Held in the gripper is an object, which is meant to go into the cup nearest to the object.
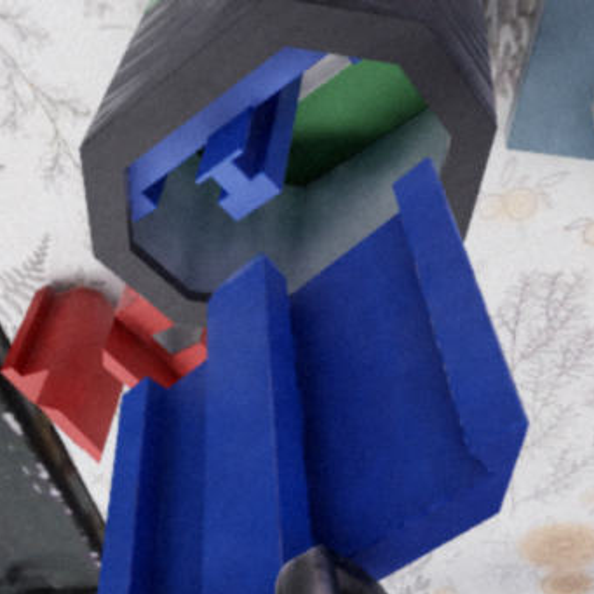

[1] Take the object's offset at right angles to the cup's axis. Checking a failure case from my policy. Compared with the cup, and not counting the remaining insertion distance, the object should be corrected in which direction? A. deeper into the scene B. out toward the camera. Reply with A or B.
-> A

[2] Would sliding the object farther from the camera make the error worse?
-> No

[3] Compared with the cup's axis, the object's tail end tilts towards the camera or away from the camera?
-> Towards

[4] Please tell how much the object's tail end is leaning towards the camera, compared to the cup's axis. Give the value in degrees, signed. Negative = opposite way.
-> 6

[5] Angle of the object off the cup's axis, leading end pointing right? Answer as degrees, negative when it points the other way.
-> -8

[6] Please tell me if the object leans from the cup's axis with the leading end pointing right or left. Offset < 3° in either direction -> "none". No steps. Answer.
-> Left

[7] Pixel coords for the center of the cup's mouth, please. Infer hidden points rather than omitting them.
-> (279, 197)

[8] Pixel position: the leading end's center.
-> (273, 297)

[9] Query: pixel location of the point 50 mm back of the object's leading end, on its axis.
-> (289, 518)

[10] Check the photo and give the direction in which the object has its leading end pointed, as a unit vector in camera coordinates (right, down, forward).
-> [-0.13, -0.70, 0.70]

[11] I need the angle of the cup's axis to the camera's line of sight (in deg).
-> 35°

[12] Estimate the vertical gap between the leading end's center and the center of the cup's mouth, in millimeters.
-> 46 mm

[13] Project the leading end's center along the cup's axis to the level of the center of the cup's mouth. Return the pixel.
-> (297, 153)

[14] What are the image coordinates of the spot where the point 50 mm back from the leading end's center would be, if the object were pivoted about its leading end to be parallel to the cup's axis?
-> (233, 537)
